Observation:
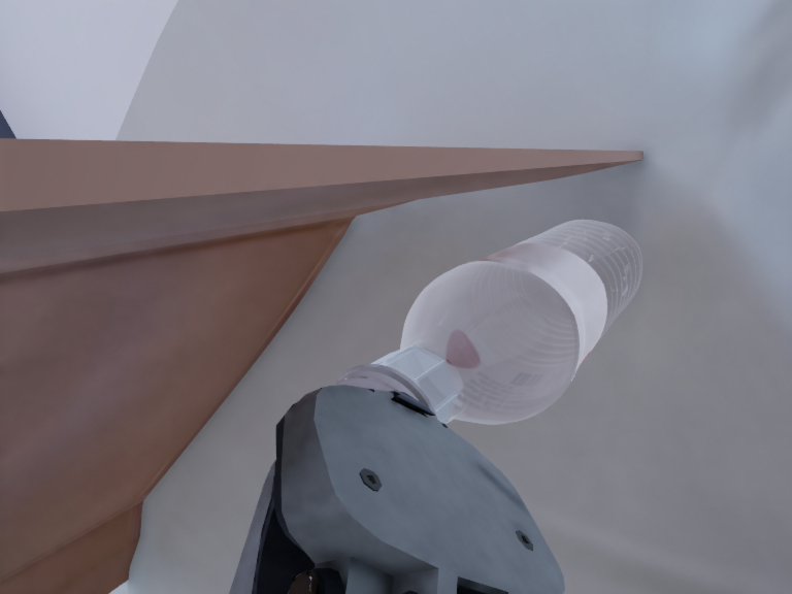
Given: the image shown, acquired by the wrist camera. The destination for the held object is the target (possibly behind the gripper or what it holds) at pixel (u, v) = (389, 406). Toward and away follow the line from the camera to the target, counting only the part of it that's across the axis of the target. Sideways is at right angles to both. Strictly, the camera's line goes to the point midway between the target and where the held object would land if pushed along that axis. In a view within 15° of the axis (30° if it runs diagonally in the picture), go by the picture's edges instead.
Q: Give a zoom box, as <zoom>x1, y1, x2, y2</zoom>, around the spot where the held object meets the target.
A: <zoom>290, 300, 480, 490</zoom>
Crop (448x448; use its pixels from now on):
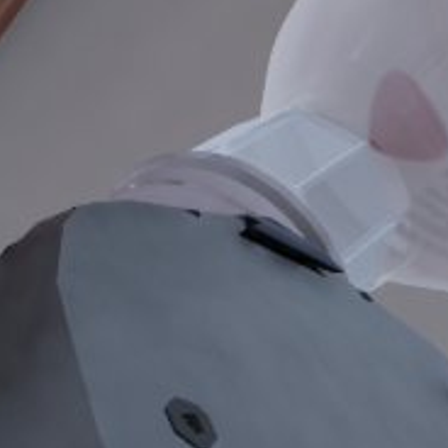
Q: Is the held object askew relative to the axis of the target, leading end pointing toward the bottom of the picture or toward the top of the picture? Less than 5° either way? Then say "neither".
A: Up
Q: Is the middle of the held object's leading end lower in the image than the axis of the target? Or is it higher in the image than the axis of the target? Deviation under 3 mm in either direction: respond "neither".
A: neither
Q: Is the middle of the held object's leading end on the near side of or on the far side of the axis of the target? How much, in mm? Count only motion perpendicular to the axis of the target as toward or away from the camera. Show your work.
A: Leading end at (221, 280), target at (235, 251)
Gap along the axis ≈ 3.1 mm
Pushed straight on, it lands at (236, 270)
Its miss has a component of 9.5 px to the far side
Scale that way ≈ 6.24 px/mm
Offset = 9.5 / 6.24 = 1.5 mm
Final answer: 1.5 mm to the far side
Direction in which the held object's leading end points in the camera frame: [0.45, -0.30, 0.84]
